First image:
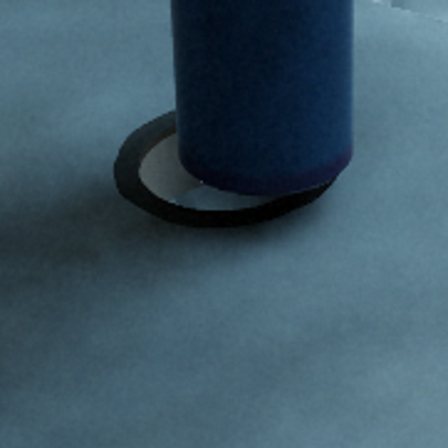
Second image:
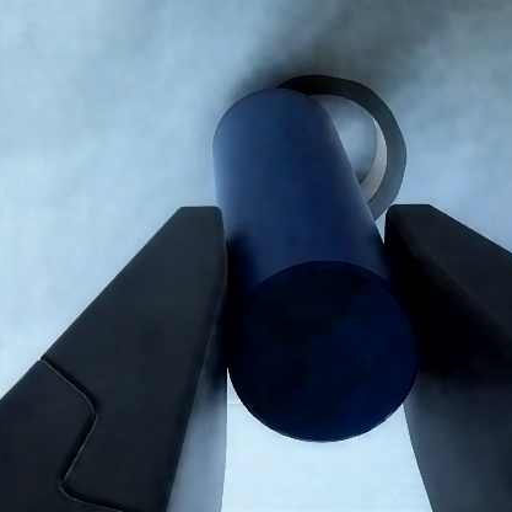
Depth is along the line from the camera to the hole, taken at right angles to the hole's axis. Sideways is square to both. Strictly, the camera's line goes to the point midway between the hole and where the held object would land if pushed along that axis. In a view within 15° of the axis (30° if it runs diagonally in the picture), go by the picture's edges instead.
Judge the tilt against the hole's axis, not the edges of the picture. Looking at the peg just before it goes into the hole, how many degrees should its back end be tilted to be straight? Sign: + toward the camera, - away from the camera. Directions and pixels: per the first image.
+3°
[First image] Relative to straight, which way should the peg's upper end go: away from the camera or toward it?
Its upper end should go toward the camera.
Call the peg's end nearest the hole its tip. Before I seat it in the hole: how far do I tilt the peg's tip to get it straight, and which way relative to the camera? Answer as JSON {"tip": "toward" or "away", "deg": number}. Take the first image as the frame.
{"tip": "away", "deg": 3}
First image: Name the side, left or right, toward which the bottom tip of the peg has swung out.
left
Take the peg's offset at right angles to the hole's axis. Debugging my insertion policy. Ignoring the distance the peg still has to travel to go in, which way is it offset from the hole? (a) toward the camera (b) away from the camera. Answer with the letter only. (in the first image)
a
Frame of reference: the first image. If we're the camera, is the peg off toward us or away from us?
toward us
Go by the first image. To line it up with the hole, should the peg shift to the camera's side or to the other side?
the other side
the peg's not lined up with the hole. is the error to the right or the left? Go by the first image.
to the right
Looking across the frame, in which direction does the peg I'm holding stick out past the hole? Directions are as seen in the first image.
To the right.
